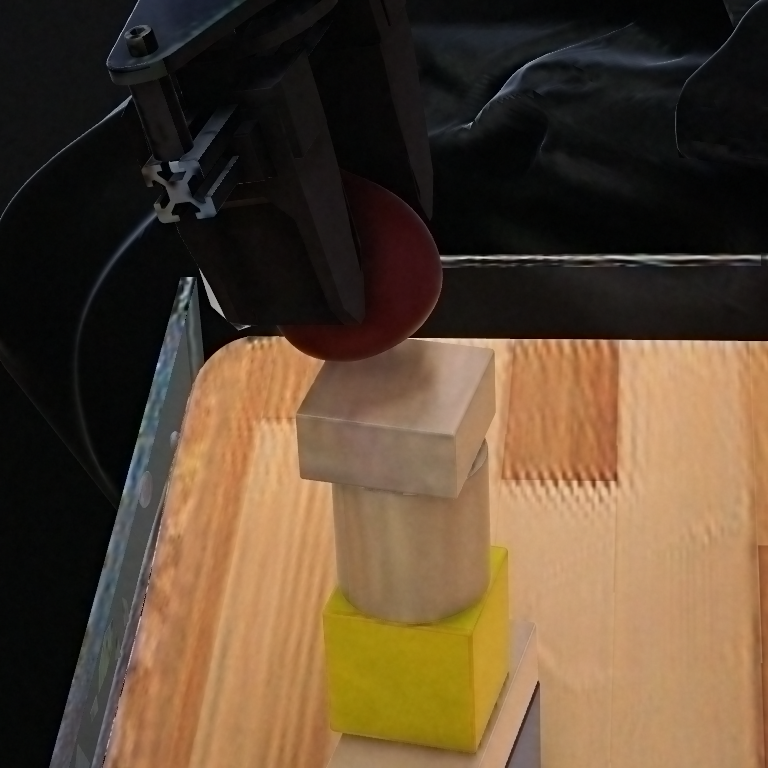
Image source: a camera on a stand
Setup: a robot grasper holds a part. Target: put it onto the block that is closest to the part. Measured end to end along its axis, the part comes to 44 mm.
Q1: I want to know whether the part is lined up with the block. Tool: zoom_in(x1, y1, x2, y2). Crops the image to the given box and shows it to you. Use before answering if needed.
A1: zoom_in(160, 260, 540, 640)
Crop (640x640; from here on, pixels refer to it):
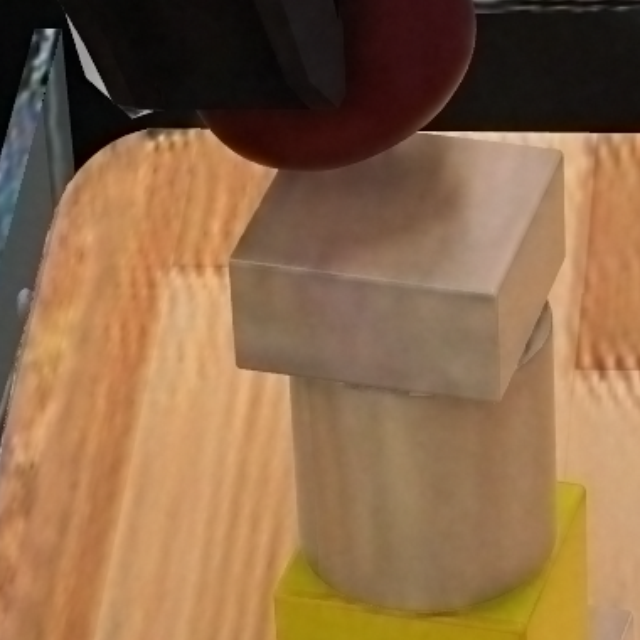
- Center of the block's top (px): (398, 201)
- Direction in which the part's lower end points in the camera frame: [0.41, 0.82, 0.40]
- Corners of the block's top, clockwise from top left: (305, 114), (566, 145), (497, 294), (224, 258)
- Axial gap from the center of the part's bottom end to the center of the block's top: 9.6 mm
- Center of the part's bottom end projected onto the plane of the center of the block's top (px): (371, 193)
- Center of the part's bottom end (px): (367, 118)
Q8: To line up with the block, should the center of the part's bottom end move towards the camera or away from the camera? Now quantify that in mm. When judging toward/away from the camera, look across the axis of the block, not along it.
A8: Towards, 1.9 mm
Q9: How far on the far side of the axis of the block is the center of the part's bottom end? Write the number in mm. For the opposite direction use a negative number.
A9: 1.9
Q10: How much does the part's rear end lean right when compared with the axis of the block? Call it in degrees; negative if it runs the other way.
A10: -22
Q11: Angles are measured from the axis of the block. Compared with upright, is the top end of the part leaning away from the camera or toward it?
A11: away
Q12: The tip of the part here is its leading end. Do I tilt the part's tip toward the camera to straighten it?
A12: No.
